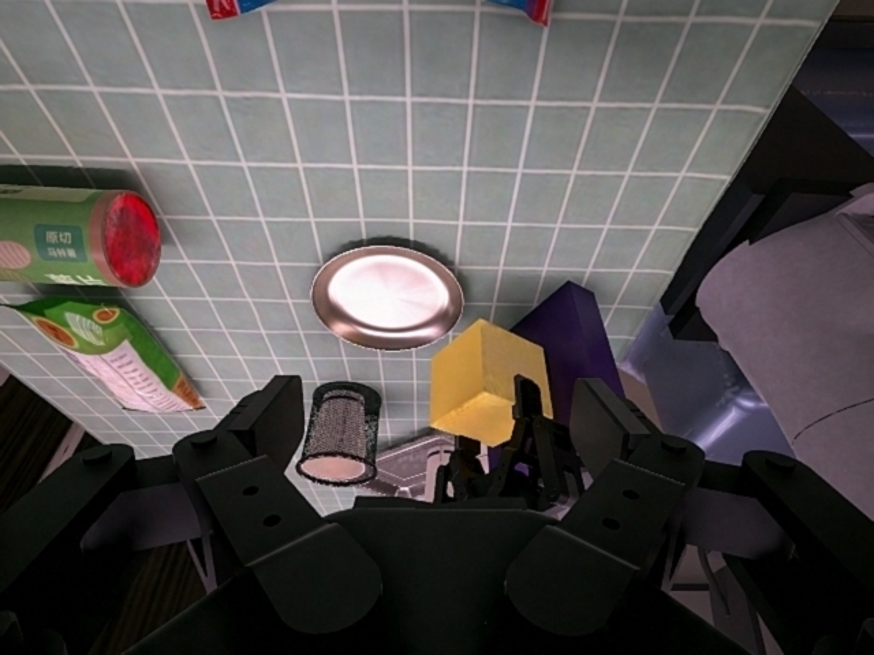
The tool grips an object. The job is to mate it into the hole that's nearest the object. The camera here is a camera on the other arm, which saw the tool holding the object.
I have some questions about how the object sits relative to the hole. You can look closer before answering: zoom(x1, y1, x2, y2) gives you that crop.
zoom(410, 260, 630, 480)
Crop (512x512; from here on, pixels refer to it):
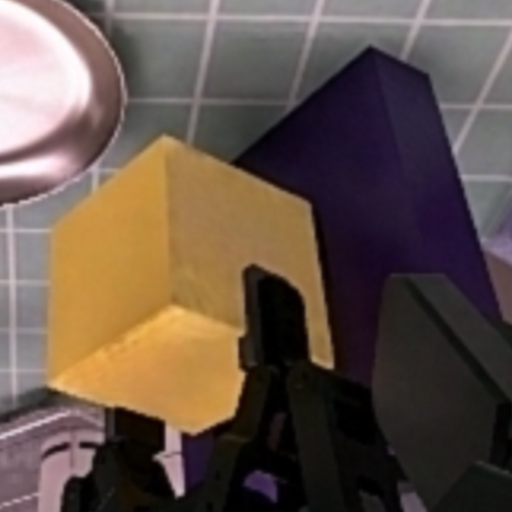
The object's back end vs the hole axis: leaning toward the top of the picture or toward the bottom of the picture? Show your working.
Leading end at x=252, y=319
50 mm back along its center line: x=149, y=277
If it were straight, that would be at x=143, y=282
The difference has a component of 6.7 px toward the top of the picture
At about 2.82 px/mm, that's 6.7 / 2.82 = 2.4 mm
Its back end leans asin(2.4 / 50) = 3° that way, so its leading end points toward the bottom of the picture
Final answer: up
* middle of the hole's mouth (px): x=266, y=329
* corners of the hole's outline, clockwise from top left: x=200, y=294, x=318, y=207, x=349, y=372, x=215, y=448
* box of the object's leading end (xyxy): [185, 202, 336, 436]
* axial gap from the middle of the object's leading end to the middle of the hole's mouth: 9.6 mm
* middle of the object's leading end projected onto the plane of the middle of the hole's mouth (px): x=272, y=326
